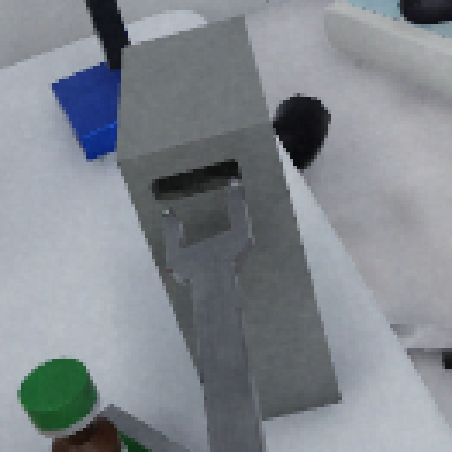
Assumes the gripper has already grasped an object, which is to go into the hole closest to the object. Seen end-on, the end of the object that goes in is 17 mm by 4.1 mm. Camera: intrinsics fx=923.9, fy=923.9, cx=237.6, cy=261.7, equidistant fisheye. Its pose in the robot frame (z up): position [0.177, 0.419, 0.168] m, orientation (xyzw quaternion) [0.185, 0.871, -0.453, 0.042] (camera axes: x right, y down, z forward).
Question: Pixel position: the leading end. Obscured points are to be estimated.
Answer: (201,196)
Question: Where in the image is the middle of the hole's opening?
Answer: (196,181)
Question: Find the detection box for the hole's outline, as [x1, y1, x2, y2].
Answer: [150, 160, 240, 201]
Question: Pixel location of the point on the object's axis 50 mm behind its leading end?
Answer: (228,389)
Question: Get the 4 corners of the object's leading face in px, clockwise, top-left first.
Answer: (158,205), (237,173), (244,186), (166,218)
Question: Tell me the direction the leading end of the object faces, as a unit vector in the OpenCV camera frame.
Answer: [-0.11, -0.65, 0.75]
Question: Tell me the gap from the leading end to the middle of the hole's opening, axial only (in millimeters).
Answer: 9.3 mm
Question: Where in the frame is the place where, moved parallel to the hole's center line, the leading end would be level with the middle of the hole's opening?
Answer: (198,172)
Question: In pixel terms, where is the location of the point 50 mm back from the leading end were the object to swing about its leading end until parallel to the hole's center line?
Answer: (219,370)
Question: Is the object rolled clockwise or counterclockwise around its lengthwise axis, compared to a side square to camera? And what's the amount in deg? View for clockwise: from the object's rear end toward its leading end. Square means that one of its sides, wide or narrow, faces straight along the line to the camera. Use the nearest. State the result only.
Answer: counterclockwise, 18 deg
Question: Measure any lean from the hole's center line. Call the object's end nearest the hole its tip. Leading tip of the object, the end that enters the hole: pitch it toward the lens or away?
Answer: Away
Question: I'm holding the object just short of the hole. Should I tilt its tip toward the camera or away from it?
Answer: Away from the camera.
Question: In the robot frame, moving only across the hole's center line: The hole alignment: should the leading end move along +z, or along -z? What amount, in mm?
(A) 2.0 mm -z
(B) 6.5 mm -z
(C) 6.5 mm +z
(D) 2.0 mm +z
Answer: A
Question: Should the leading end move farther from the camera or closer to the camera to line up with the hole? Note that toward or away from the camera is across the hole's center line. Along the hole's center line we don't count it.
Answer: farther
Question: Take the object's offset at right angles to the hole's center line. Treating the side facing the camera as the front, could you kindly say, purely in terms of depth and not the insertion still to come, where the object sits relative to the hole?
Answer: In front of it
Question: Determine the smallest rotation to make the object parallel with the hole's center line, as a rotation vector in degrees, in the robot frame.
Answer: [5, -1, 0]
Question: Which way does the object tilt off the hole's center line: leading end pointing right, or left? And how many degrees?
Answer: left, 1 deg
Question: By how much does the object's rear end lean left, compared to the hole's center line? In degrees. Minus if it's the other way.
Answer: -1
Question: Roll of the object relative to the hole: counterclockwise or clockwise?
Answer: counterclockwise
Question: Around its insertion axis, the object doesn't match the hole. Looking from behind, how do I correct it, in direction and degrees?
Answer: Clockwise by 9°
